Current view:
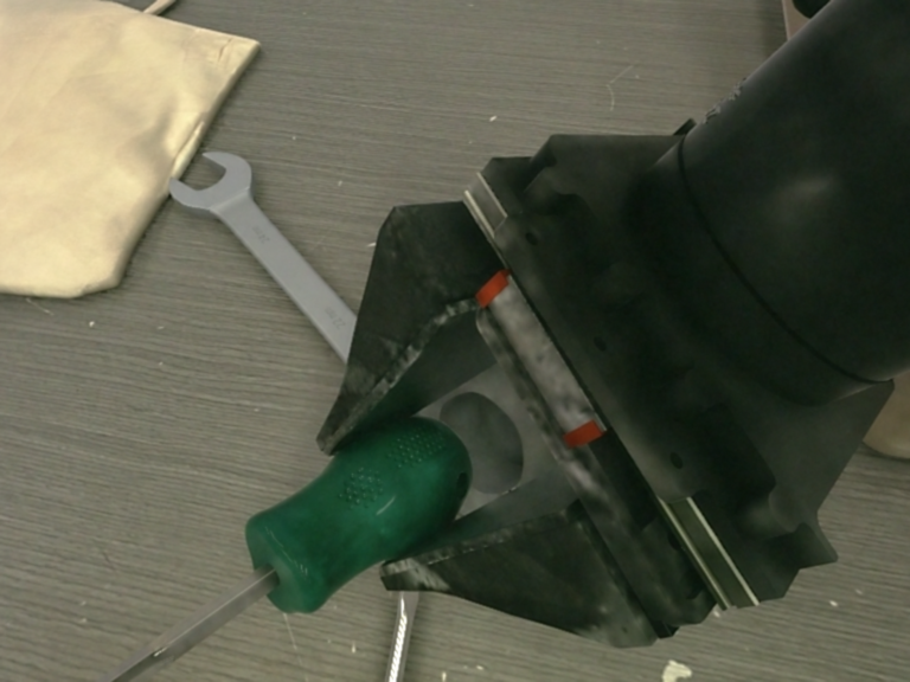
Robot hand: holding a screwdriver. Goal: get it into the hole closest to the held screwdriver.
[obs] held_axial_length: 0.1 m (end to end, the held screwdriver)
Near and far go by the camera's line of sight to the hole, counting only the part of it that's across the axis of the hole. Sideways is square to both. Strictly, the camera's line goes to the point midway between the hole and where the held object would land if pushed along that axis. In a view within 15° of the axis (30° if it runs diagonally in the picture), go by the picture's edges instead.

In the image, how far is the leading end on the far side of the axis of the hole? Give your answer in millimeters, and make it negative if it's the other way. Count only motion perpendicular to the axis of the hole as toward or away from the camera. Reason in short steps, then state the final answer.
Leading end at (442,454), hole at (478,443)
Gap along the axis ≈ 17.9 mm
Pushed straight in, it lands at (478,432)
Its miss has a component of 5.6 px closer to the camera
Scale that way ≈ 2.14 px/mm
Offset = 5.6 / 2.14 = 2.6 mm
So: -2.6
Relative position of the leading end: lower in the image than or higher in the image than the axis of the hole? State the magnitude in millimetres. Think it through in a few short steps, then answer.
Leading end at (442,454), hole at (478,443)
Gap along the axis ≈ 17.9 mm
Pushed straight in, it lands at (478,432)
Its miss has a component of 9.5 px up in the image
Scale that way ≈ 3.1 px/mm
Offset = 9.5 / 3.1 = 3.1 mm
So: Higher, 3.1 mm
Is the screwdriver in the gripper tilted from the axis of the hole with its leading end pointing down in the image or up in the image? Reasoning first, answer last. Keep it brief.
Leading end at (442,454)
50 mm back along its center line: (307,549)
If it were straight, that would be at (303,536)
The difference has a component of 13.0 px down in the image
At about 4.27 px/mm, that's 13.0 / 4.27 = 3.0 mm
Its back end leans asin(3.0 / 50) = 3° that way, so its leading end points up in the image
So: Up
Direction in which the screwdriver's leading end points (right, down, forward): [0.63, -0.31, 0.71]
